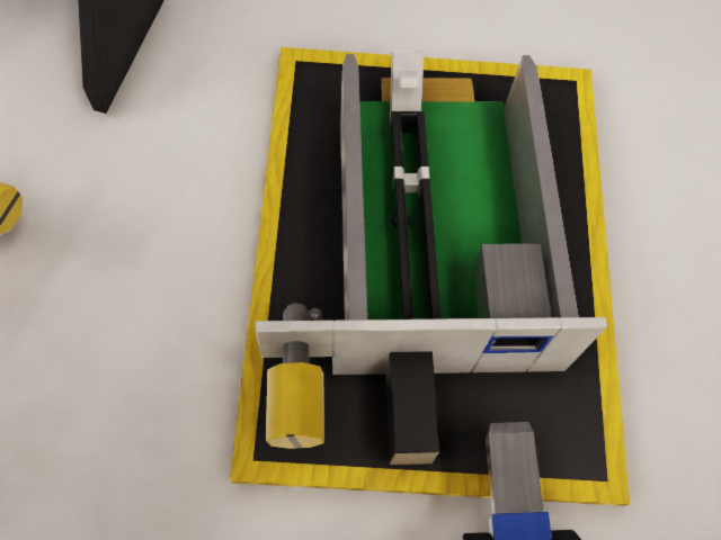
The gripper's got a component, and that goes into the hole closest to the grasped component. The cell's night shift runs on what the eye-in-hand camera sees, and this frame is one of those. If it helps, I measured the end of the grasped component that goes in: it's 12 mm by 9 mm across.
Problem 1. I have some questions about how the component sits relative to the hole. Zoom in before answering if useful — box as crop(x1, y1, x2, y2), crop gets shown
crop(340, 230, 650, 540)
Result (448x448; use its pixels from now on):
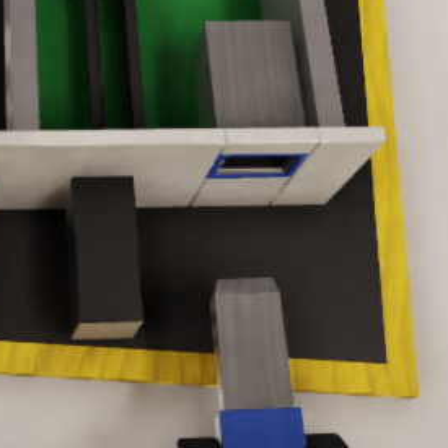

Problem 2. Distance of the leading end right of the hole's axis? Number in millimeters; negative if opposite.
-5.1

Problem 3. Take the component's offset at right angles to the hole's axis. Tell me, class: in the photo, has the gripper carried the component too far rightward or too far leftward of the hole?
It has carried it too far leftward.

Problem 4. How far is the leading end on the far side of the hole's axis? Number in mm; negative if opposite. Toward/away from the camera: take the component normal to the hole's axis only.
2.3

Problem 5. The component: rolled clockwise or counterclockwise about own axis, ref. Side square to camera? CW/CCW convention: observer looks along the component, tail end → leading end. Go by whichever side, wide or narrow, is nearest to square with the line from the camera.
clockwise

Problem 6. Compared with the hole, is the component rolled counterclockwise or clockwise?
counterclockwise

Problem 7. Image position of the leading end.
(242, 282)

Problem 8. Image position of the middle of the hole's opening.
(256, 166)

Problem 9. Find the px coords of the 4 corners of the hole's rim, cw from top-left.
(227, 157), (298, 156), (284, 175), (215, 176)

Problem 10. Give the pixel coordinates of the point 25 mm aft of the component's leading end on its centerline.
(257, 424)

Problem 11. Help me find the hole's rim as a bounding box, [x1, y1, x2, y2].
[215, 156, 298, 176]

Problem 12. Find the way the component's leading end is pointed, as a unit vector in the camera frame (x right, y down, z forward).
[-0.02, -0.91, 0.42]

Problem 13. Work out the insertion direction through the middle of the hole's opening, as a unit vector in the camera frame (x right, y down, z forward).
[-0.03, -0.90, 0.43]

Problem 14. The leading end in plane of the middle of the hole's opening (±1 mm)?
no

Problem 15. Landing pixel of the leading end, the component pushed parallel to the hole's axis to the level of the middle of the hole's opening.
(229, 173)
